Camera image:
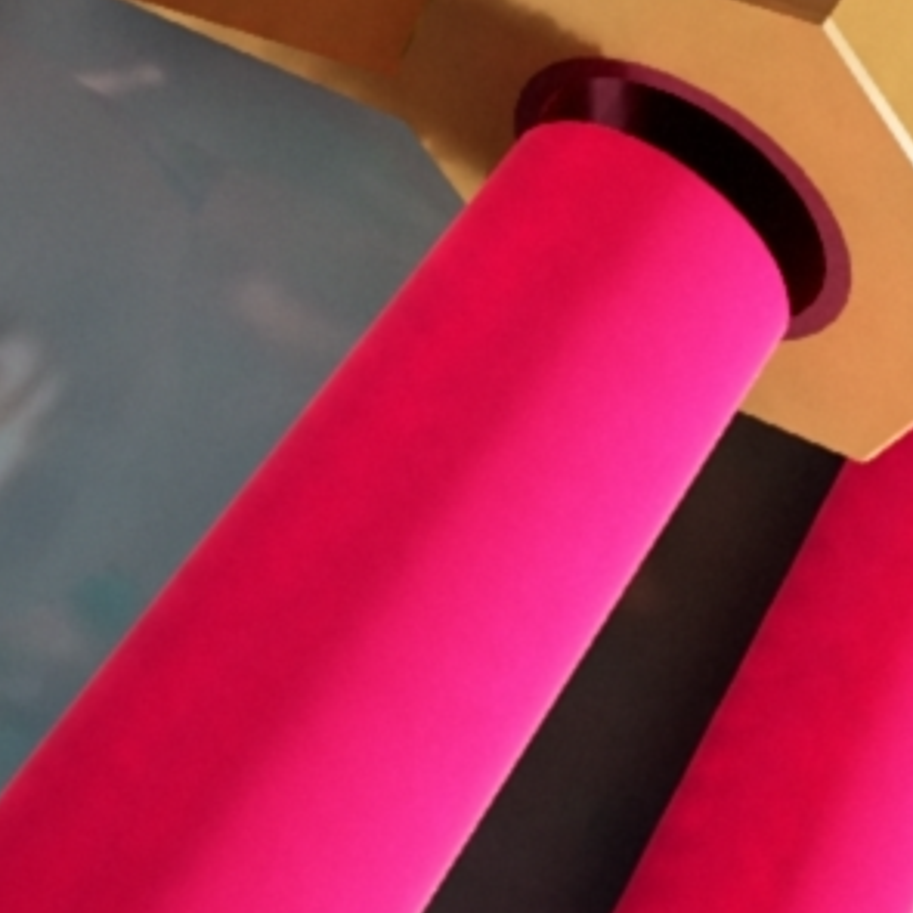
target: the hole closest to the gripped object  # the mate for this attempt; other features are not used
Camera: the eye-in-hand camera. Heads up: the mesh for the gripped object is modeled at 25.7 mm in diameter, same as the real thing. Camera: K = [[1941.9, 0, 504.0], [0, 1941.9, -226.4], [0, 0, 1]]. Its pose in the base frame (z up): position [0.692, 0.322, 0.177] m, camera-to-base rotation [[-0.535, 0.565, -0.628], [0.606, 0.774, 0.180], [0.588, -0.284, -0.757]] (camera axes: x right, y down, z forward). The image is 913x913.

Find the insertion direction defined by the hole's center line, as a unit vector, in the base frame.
[-1.00, 0.00, 0.00]

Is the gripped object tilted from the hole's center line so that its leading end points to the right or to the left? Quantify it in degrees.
Right, 0.8°

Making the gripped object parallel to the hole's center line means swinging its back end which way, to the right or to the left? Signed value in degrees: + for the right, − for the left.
0.8

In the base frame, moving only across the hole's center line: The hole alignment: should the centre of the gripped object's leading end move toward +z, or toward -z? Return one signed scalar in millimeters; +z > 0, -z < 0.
0

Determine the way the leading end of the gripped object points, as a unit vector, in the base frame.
[-1.00, -0.01, 0.05]

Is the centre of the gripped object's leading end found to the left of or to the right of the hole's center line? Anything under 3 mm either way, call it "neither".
neither

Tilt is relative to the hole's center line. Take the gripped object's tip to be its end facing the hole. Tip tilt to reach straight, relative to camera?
3.1° away from the camera.

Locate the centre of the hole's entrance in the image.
(675, 203)

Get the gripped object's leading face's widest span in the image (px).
326 px

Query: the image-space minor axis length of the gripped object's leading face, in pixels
152 px

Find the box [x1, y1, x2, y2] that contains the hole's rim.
[536, 78, 825, 321]

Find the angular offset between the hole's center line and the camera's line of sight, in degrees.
57.7°

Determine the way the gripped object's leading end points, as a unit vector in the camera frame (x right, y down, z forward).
[0.56, -0.59, 0.58]

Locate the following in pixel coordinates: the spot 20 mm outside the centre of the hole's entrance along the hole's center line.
(548, 389)

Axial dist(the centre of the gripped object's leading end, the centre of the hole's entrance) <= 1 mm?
No

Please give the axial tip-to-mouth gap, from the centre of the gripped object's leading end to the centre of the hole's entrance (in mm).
4 mm

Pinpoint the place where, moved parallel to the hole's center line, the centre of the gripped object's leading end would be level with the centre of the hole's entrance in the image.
(674, 197)

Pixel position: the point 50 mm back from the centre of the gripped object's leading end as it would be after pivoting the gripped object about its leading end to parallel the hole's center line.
(266, 794)
